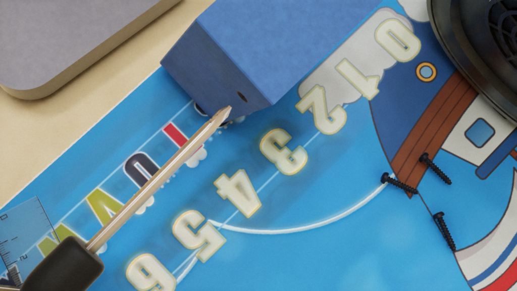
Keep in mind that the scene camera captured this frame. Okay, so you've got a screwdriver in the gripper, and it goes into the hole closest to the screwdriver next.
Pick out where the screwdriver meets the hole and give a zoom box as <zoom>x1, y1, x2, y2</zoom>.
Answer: <zoom>170, 90, 270, 190</zoom>
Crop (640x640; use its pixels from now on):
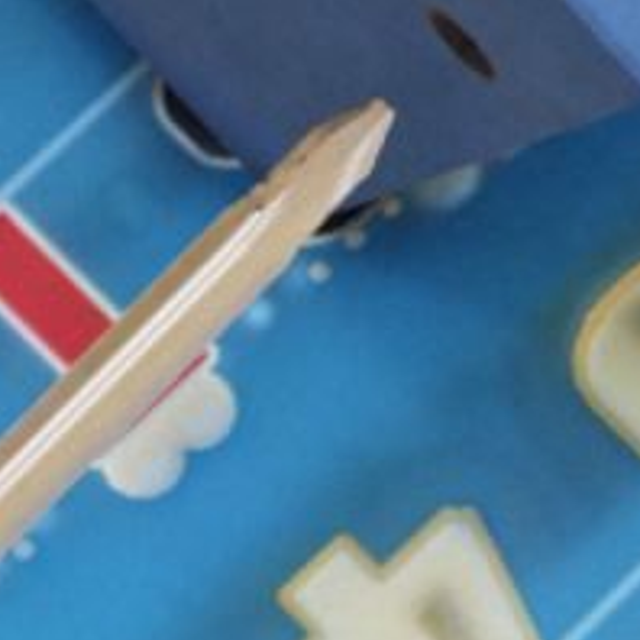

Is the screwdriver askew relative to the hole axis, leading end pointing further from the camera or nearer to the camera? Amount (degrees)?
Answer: Nearer, 6°

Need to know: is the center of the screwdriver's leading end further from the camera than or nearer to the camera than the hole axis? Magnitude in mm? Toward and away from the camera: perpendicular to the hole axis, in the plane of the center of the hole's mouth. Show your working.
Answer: Leading end at (386, 105), hole at (461, 44)
Gap along the axis ≈ 4.7 mm
Pushed straight in, it lands at (444, 51)
Its miss has a component of 17.1 px further from the camera
Scale that way ≈ 3.93 px/mm
Offset = 17.1 / 3.93 = 4.4 mm
=> Further, 4.4 mm
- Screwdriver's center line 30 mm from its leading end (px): (19, 477)
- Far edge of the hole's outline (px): (453, 51)
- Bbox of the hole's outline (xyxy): [428, 8, 494, 80]
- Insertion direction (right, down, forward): [0.70, -0.68, 0.20]
